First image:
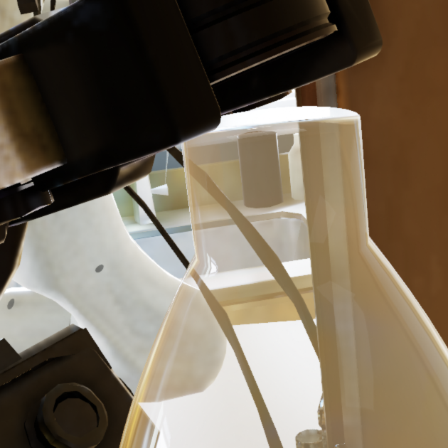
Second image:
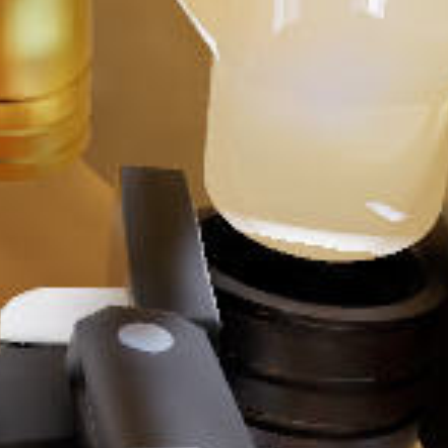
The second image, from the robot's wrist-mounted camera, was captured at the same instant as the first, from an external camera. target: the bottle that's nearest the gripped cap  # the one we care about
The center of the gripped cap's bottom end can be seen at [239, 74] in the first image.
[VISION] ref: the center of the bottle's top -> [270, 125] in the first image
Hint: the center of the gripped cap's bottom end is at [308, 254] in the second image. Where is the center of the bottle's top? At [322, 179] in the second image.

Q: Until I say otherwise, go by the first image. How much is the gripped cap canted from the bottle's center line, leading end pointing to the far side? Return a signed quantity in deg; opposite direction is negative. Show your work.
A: If it were straight, the gripped cap would be seen about 81° from end-on
It's seen about 91° from end-on
Its back end leans 91 - 81 = 10° to the far side, so its leading end points to the near side
So: -10
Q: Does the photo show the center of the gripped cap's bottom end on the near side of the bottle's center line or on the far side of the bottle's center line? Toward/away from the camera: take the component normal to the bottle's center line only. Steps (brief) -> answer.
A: The first image: leading end at [239, 74], bottle at [270, 125]
The second image: leading end at [308, 254], bottle at [322, 179]
Let g be the gap along the axis, d the offset away from the first image's camera, and s the offset to the right in the first image
s ≈ -3.6 mm
In the first image it looks 7.3 mm out along the axis: 0.98 g + 0.2 d = 7.3
In the second image it looks -0.4 mm across the axis (right is positive): 0.83 d + 0.56 s = -0.4
Solving: g = 7.1 mm, d = 1.9 mm
So: Far side
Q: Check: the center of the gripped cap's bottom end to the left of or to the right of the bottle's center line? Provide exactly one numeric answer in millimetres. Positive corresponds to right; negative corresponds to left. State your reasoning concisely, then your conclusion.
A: Leading end at [239, 74], bottle at [270, 125]
Gap along the axis ≈ 7.1 mm
Pushed straight on, it lands at [244, 124]
Its miss has a component of 25.6 px left
Scale that way ≈ 7.16 px/mm
Offset = 25.6 / 7.16 = 3.6 mm
So: -3.6
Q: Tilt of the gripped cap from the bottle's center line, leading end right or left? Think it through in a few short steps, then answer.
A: Leading end at [239, 74]
10 mm back along its center line: [210, 6]
If it were straight, that would be at [231, 1]
The difference has a component of 21.9 px left
At about 7.33 px/mm, that's 21.9 / 7.33 = 3.0 mm
Its back end leans asin(3.0 / 10) = 17° that way, so its leading end points right
So: Right
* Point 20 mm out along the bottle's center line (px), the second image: [304, 315]
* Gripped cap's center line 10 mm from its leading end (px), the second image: [293, 338]
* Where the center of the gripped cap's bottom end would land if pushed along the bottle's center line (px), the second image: [315, 203]
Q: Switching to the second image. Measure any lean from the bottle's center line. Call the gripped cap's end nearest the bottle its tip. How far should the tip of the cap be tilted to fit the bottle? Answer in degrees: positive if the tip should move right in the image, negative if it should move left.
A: -2°
